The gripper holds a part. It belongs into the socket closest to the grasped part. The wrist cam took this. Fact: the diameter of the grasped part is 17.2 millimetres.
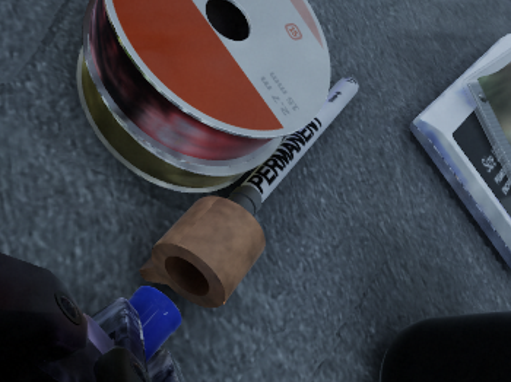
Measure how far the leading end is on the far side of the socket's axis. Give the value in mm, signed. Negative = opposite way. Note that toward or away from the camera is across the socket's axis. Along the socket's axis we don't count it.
-1.7
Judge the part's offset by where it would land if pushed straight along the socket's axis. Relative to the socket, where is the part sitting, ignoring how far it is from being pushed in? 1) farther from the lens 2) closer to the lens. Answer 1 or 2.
2
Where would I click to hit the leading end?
(160, 304)
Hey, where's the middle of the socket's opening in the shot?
(186, 276)
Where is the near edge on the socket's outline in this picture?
(194, 266)
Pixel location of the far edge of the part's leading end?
(154, 311)
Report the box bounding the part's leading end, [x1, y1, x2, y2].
[139, 283, 183, 324]
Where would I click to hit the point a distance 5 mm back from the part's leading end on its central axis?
(151, 315)
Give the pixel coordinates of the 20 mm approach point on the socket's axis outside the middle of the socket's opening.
(150, 318)
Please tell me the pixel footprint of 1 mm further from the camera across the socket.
1.4
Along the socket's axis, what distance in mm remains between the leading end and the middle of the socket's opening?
14.5 mm
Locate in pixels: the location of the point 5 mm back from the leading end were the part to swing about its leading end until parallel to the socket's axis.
(151, 315)
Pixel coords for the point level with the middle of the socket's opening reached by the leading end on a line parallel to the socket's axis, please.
(186, 273)
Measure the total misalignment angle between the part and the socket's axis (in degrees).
1.1 degrees
